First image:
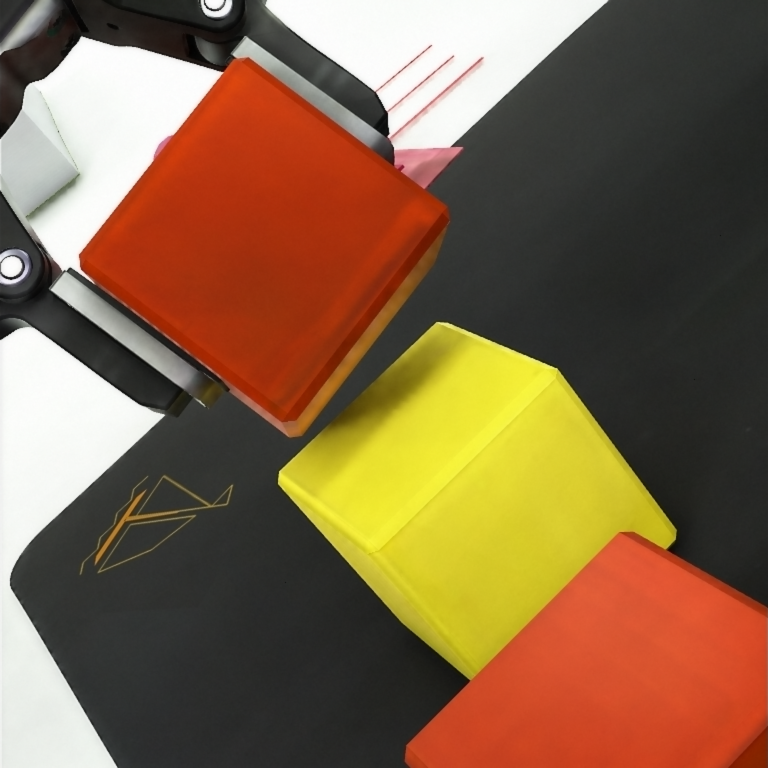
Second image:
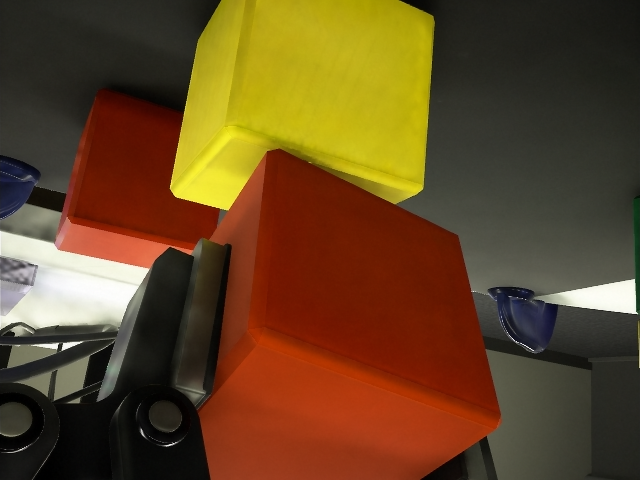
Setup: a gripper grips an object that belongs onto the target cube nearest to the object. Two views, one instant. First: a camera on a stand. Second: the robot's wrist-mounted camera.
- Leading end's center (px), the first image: [370, 335]
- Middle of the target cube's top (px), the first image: [405, 422]
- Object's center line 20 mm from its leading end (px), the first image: [290, 274]
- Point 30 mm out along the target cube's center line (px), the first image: [316, 313]
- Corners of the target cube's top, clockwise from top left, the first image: [273, 473], [438, 316], [553, 365], [365, 547]
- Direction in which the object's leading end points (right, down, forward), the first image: [0.80, 0.60, -0.03]
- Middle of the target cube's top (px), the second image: [287, 195]
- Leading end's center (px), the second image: [315, 258]
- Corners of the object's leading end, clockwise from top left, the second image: [272, 141], [461, 233], [346, 345], [180, 282]
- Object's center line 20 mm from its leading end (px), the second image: [314, 324]
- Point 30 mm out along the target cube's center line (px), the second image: [272, 314]
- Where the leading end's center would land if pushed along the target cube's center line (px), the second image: [322, 196]
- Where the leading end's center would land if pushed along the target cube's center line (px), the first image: [416, 392]
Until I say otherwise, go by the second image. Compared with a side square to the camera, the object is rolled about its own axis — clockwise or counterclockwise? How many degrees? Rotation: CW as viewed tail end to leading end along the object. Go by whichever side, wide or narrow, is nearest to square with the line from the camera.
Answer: 30 degrees clockwise
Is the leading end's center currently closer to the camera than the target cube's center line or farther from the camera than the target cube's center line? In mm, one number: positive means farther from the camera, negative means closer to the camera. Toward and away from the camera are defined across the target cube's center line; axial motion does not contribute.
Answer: -3
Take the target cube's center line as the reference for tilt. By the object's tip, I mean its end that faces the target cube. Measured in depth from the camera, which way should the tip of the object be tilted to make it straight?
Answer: Toward the camera
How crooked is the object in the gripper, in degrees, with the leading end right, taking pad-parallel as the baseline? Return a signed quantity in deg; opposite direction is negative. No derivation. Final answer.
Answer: -1
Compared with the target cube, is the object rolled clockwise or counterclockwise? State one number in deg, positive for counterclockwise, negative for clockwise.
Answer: -2
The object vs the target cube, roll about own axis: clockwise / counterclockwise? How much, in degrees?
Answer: 2 degrees clockwise
